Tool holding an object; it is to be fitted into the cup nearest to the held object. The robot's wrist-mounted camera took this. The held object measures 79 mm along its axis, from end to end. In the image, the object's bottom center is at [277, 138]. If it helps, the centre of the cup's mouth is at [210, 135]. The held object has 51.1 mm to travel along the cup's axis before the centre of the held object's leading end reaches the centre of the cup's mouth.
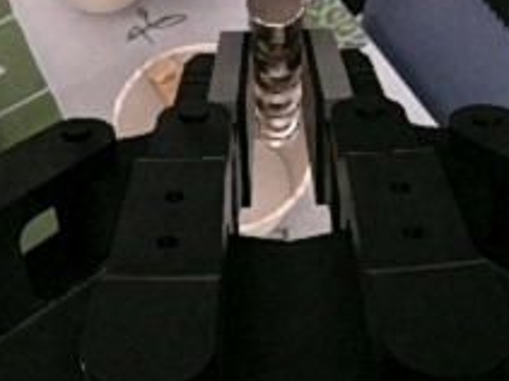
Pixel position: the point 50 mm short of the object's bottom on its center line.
[276, 65]

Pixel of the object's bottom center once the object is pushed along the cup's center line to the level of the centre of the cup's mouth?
[281, 183]

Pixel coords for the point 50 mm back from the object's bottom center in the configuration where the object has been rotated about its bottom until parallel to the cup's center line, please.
[272, 69]

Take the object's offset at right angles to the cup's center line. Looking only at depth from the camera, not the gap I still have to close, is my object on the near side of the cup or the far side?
It's on the near side.

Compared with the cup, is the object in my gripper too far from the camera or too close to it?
It's too close to the camera.
